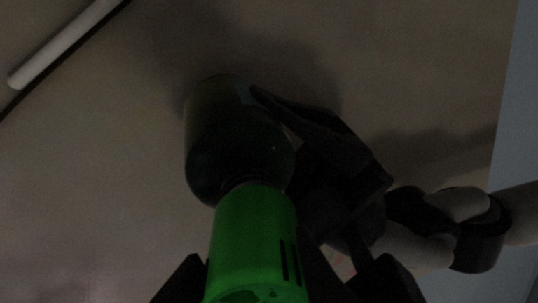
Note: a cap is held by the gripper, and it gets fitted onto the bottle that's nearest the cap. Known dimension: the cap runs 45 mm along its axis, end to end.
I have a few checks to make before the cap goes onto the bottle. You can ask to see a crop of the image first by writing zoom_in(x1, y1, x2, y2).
zoom_in(130, 103, 330, 303)
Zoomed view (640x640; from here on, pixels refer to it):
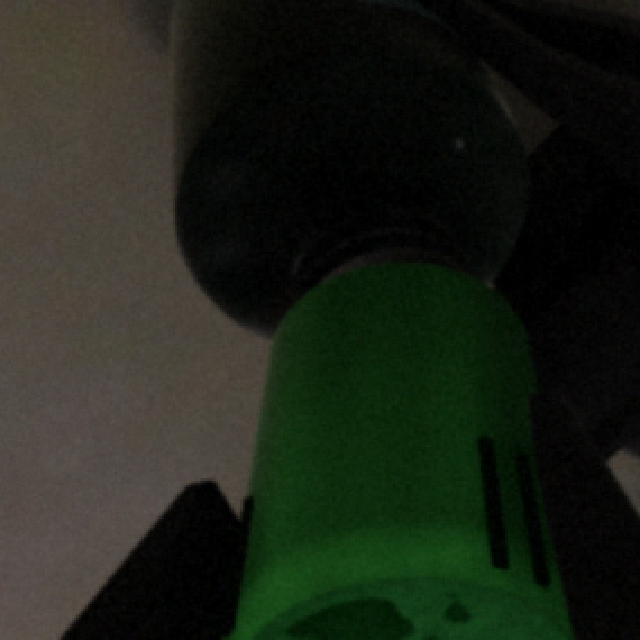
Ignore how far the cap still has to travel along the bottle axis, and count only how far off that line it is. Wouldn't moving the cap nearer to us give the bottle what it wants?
Yes
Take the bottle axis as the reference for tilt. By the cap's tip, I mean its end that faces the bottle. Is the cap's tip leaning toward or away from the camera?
It's leaning away from the camera.
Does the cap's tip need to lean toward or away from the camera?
It needs to lean toward the camera.
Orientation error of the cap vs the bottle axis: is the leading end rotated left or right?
right
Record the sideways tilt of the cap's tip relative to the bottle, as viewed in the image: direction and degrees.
Right, 9.9°
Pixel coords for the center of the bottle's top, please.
(389, 320)
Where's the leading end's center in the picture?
(400, 366)
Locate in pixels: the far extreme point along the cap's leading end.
(423, 456)
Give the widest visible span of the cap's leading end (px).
262 px
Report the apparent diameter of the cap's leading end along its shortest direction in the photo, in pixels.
197 px
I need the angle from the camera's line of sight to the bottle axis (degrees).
44.6°
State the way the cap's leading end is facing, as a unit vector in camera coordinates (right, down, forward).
[-0.06, -0.50, 0.87]
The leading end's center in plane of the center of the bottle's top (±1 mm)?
no
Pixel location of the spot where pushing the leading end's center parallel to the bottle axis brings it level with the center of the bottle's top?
(389, 327)
